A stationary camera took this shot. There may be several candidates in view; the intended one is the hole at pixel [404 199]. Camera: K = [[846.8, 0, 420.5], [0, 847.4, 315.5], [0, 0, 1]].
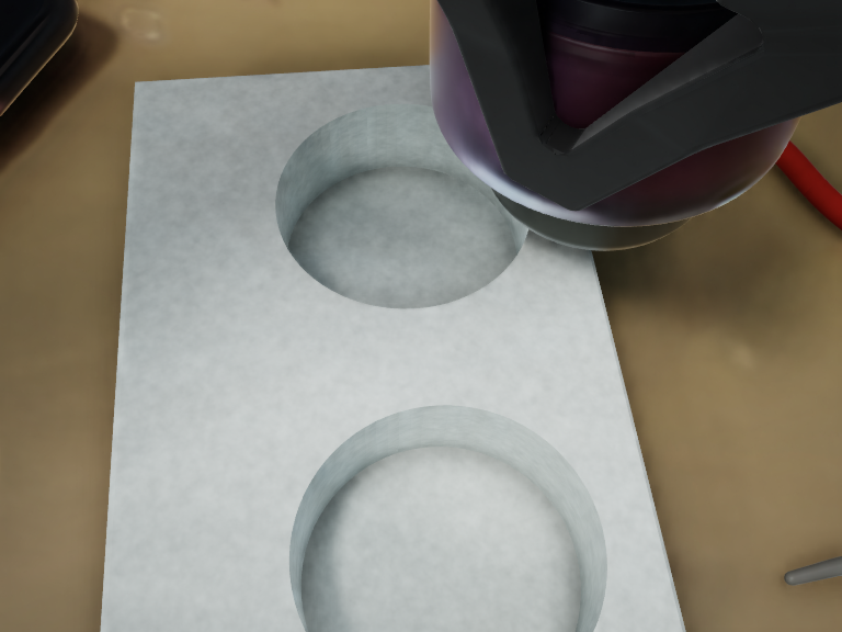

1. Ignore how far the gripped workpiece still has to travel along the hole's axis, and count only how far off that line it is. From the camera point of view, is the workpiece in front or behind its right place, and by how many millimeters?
Behind, 14 mm

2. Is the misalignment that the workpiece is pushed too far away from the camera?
Yes

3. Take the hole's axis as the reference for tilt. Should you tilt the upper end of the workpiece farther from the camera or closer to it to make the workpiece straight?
closer

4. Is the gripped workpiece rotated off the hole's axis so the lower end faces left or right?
Right

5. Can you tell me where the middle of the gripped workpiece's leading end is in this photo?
(594, 168)

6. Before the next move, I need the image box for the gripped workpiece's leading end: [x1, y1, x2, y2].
[487, 93, 702, 254]

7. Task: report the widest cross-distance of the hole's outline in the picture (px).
256 px

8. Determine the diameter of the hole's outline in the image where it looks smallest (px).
204 px

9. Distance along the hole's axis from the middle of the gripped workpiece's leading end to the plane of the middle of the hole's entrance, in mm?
4 mm

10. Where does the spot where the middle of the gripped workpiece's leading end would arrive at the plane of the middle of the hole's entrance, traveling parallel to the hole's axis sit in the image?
(590, 179)

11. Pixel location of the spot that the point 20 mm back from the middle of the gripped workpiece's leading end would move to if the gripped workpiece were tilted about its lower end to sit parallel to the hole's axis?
(616, 104)

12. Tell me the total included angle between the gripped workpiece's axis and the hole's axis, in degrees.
4°
